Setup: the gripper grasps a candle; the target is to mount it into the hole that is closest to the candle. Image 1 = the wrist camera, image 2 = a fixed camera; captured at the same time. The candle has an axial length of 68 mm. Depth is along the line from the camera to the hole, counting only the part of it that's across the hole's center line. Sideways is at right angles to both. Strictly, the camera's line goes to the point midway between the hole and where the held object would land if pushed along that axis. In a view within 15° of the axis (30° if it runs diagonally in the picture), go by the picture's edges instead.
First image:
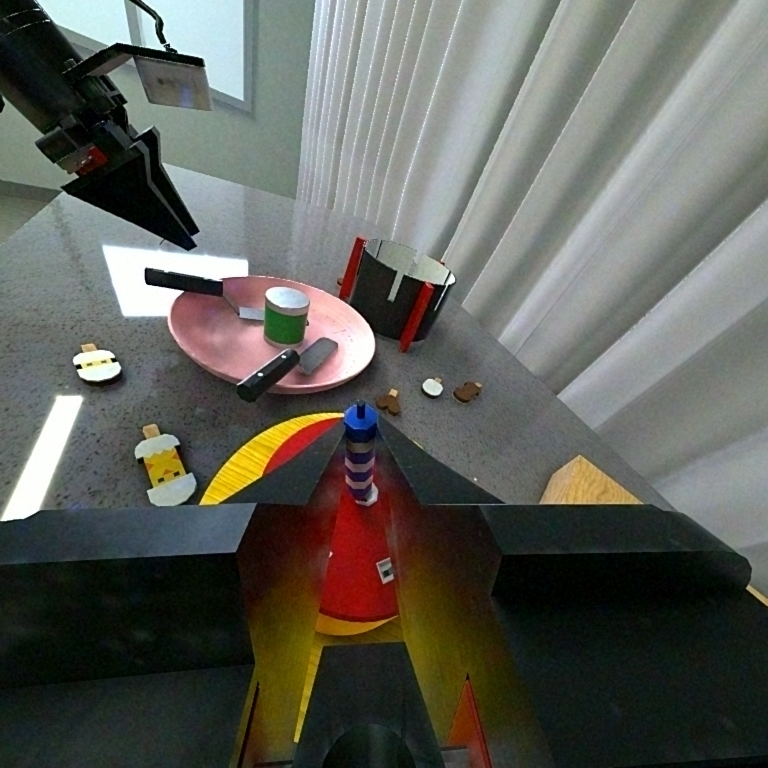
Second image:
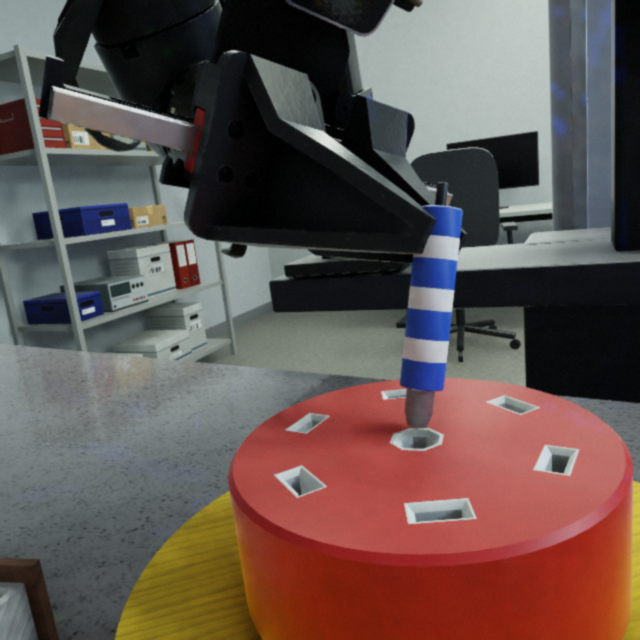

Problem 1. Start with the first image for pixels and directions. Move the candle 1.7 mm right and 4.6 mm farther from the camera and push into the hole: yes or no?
No. Swing the candle's top 13° right and 7° farther from the camera, pivoting on its bottom. Then make that move, and slide it straight in.
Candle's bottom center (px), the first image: [358, 495]
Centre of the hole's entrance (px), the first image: [364, 491]
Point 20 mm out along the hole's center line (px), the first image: [376, 472]
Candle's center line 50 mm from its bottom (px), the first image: [360, 435]
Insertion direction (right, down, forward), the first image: [-0.32, 0.71, 0.62]
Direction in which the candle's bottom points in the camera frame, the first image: [-0.07, 0.74, 0.67]
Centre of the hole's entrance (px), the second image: [416, 438]
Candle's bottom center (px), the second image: [417, 425]
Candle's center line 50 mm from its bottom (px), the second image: [435, 248]
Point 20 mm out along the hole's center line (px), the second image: [411, 369]
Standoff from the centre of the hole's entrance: 1.7 mm
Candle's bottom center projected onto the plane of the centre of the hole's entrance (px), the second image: [417, 431]
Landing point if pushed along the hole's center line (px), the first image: [357, 497]
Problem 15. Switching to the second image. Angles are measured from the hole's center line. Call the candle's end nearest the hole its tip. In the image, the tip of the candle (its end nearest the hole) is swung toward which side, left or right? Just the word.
left
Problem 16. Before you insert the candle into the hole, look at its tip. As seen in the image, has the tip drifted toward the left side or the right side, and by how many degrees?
The left side, 10 degrees
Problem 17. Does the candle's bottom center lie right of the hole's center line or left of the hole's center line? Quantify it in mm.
Right, 0.4 mm
